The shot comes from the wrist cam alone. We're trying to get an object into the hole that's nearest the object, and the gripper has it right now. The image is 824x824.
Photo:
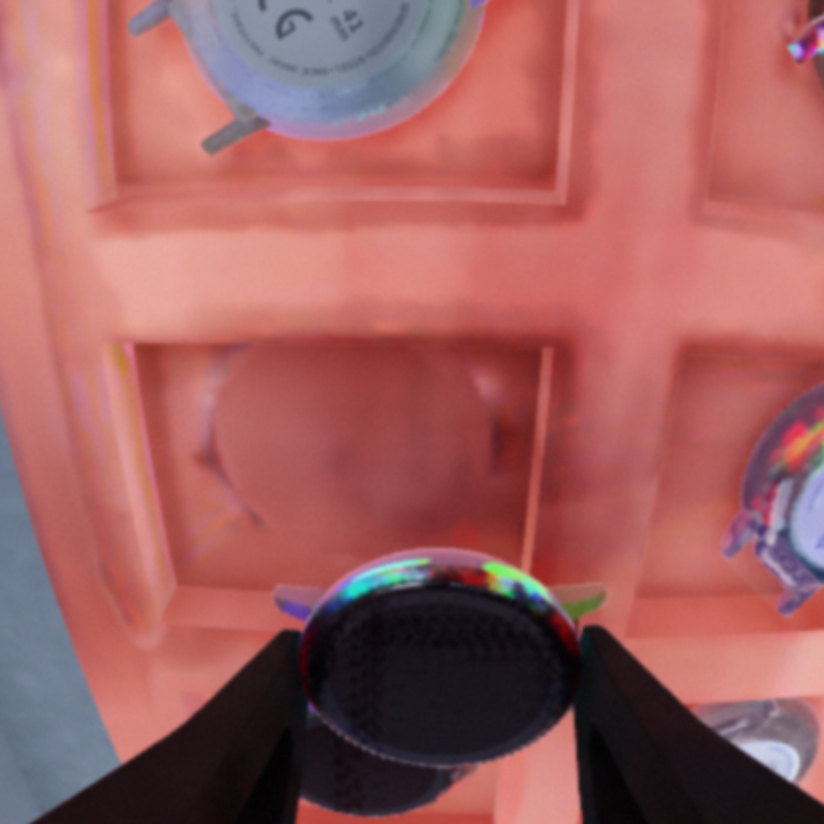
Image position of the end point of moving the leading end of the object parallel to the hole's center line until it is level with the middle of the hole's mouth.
[443, 593]
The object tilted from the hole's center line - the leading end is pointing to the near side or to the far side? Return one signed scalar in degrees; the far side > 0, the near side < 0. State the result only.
1
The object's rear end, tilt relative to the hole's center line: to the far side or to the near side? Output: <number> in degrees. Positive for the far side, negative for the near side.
-1
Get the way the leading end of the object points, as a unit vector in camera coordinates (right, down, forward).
[0.02, -0.46, 0.89]
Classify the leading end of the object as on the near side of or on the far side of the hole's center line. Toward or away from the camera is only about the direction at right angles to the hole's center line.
Far side
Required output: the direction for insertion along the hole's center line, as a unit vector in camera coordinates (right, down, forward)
[0.02, -0.48, 0.88]
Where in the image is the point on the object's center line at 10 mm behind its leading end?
[439, 682]
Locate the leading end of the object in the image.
[441, 637]
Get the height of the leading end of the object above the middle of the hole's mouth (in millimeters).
11 mm
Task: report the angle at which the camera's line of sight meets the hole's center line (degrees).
35 deg
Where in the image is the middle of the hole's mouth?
[323, 506]
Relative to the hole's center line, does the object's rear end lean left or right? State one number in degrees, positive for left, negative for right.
0
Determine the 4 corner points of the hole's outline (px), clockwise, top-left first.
[97, 340], [554, 346], [525, 641], [158, 622]
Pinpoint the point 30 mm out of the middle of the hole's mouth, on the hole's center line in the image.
[287, 634]
